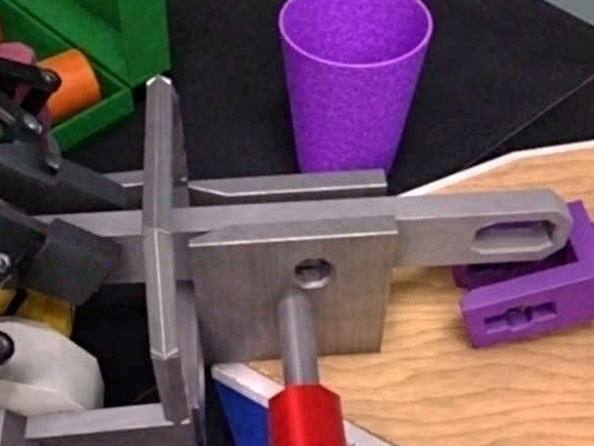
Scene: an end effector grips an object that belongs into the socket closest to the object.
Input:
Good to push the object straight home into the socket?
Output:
Not yet. Swing the object's tail end 4.3 deg away from the viewer, pivoting on its leading end. Shift the object 5.7 mm to the right and 4.4 mm toward the viewer. Then guide it straight in.
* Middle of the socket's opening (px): [313, 273]
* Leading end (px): [293, 293]
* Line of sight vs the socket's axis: 51.2 deg
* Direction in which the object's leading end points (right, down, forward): [-0.04, -0.70, 0.71]
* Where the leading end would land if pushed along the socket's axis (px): [292, 286]
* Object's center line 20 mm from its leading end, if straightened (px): [300, 360]
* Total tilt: 4.3 deg
